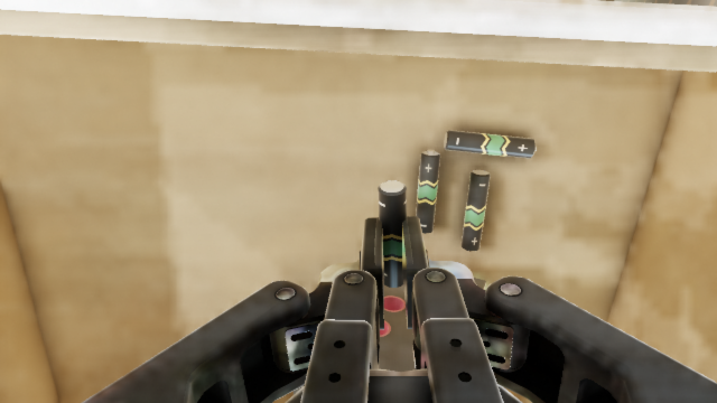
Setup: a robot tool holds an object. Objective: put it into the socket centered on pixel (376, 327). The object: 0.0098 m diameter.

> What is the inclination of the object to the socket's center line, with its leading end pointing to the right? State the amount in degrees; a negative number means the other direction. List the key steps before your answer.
Leading end at (393, 282)
30 mm back along its center line: (392, 219)
If it were straight, that would be at (399, 211)
The difference has a component of 6.5 px to the left
At about 2.81 px/mm, that's 6.5 / 2.81 = 2.3 mm
Its rear end leans asin(2.3 / 30) = 4° that way, so its leading end points to the right
=> 4
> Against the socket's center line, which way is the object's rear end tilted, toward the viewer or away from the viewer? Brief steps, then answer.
If it were straight, the object would be seen about 58° from end-on
It's seen about 47° from end-on
Its rear end leans 58 - 47 = 11° toward the viewer, so its leading end points away from the viewer
=> Toward
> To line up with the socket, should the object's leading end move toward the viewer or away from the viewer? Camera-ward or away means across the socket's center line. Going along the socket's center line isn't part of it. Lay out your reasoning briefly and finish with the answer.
Leading end at (393, 282), socket at (376, 327)
Gap along the axis ≈ 26.0 mm
Pushed straight in, it lands at (389, 337)
Its miss has a component of 8.4 px toward the viewer
Scale that way ≈ 1.54 px/mm
Offset = 8.4 / 1.54 = 5.5 mm
=> Away
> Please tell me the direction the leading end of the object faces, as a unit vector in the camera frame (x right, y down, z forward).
[0.05, 0.84, 0.54]
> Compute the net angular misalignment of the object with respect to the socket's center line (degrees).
12°
